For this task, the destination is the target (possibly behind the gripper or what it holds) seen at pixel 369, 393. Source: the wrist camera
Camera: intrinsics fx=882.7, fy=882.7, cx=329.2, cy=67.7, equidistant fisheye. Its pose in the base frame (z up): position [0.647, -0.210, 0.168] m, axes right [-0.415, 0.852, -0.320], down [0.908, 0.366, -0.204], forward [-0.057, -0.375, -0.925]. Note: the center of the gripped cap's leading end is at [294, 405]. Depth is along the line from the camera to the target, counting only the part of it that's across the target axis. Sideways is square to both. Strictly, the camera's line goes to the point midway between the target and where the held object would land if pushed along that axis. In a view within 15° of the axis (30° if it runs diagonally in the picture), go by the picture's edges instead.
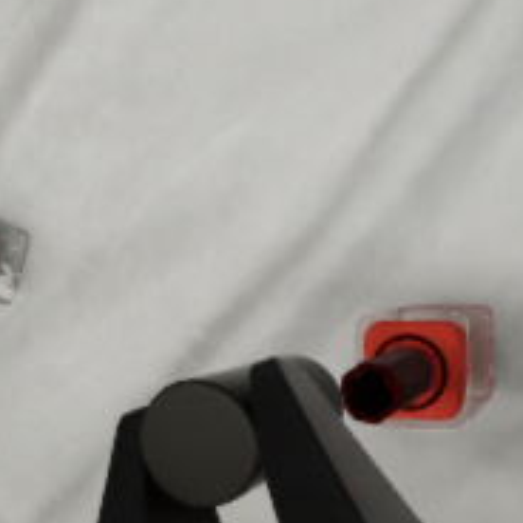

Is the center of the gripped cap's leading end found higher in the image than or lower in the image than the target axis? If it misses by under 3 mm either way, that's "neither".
Higher
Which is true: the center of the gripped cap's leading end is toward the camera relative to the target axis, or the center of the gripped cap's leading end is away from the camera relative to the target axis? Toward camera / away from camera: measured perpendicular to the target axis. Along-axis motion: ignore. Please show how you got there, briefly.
Leading end at [294, 405], target at [369, 393]
Gap along the axis ≈ 33.1 mm
Pushed straight on, it lands at [355, 379]
Its miss has a component of 6.8 px away from the camera
Scale that way ≈ 4.88 px/mm
Offset = 6.8 / 4.88 = 1.4 mm
=> Away
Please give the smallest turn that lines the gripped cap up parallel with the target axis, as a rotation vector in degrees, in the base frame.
[0, 0, 0]
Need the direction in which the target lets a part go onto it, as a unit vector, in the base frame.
[0.00, 0.00, -1.00]
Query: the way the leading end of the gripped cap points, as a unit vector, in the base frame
[0.00, -0.01, -1.00]
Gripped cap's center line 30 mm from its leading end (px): [212, 438]
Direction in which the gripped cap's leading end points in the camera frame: [0.31, 0.21, 0.93]
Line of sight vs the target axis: 18°
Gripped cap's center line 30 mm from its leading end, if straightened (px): [210, 438]
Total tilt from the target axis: 0°
